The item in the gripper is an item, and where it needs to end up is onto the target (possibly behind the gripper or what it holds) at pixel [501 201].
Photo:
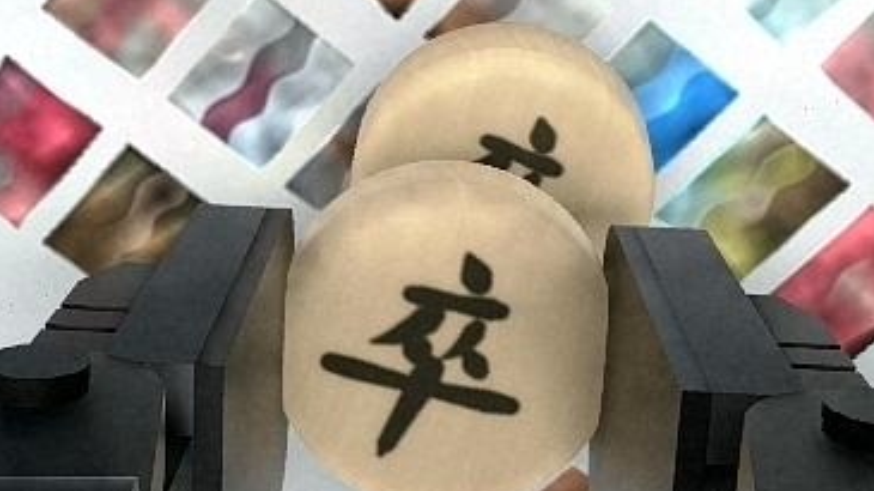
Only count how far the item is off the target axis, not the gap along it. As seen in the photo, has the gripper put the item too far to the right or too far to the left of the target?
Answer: It has put it too far to the left.
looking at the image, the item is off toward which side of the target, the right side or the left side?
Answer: the left side
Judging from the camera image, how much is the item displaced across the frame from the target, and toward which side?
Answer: 4.3 mm toward the left
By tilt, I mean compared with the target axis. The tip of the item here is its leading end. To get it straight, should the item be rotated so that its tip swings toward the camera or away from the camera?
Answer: Toward the camera
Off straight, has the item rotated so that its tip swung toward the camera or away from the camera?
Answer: Away from the camera
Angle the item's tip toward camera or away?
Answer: toward
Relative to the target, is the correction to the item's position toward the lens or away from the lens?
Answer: Toward the lens
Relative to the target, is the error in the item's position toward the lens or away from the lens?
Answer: Away from the lens
